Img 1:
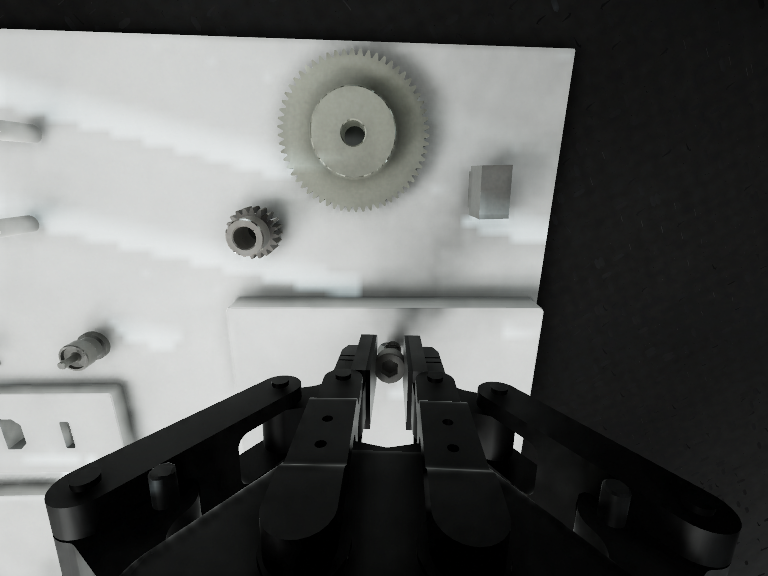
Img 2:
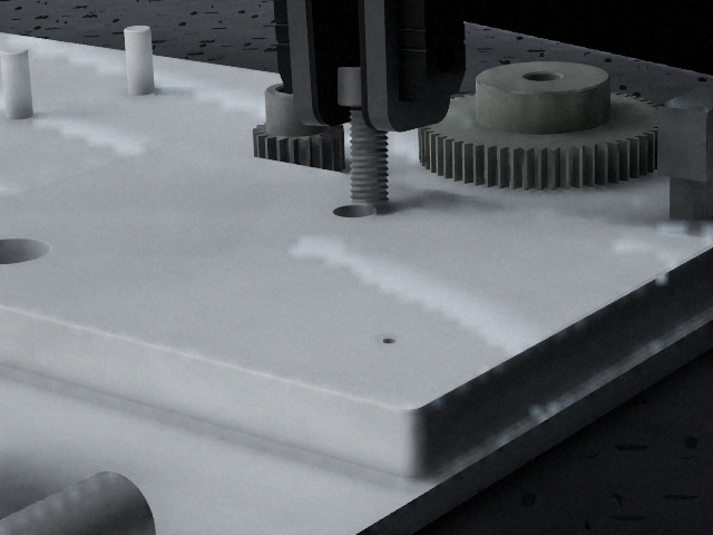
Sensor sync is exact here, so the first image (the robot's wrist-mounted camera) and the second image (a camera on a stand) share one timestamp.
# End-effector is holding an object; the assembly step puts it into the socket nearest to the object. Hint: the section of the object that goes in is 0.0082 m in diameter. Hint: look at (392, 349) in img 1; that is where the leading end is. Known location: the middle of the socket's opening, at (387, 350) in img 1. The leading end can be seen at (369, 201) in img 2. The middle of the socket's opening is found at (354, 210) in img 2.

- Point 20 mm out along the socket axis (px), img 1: (389, 372)
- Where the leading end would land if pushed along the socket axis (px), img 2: (369, 210)
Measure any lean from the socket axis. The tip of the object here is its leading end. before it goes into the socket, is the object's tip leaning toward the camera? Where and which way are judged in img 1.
no
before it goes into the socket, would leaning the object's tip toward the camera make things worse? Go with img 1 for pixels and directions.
no
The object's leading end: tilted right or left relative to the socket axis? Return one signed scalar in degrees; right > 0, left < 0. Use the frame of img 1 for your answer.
5
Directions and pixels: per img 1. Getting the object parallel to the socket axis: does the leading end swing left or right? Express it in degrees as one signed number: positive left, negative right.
5
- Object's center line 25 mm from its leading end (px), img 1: (389, 366)
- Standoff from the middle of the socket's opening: 1.9 mm
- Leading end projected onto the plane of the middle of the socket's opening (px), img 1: (392, 347)
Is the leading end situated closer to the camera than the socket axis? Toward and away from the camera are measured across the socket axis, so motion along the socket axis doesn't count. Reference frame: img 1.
Yes
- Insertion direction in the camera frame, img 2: [0.03, 0.95, 0.32]
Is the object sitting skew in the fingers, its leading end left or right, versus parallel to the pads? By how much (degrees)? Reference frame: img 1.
Right, 3°
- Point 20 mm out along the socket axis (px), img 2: (351, 118)
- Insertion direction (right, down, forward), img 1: [-0.04, -0.30, 0.95]
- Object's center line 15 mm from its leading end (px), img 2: (368, 130)
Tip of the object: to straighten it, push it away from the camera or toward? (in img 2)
Away
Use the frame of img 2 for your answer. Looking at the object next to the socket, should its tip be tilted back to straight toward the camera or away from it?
Its tip should be tilted back away from the camera.
